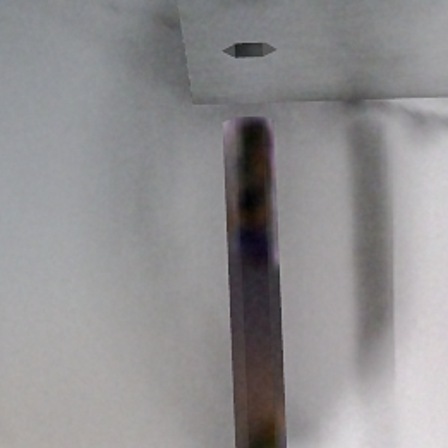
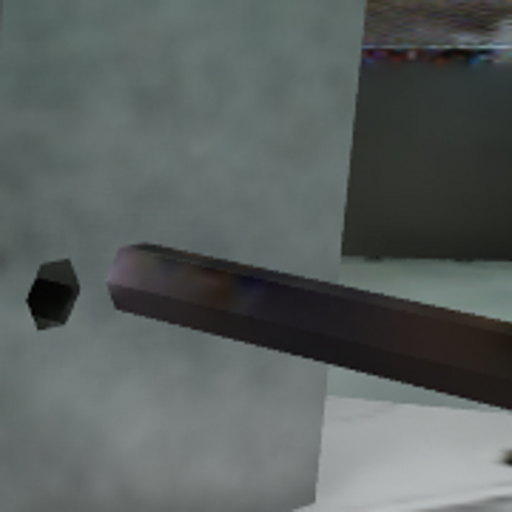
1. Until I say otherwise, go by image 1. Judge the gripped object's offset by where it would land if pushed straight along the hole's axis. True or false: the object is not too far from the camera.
True
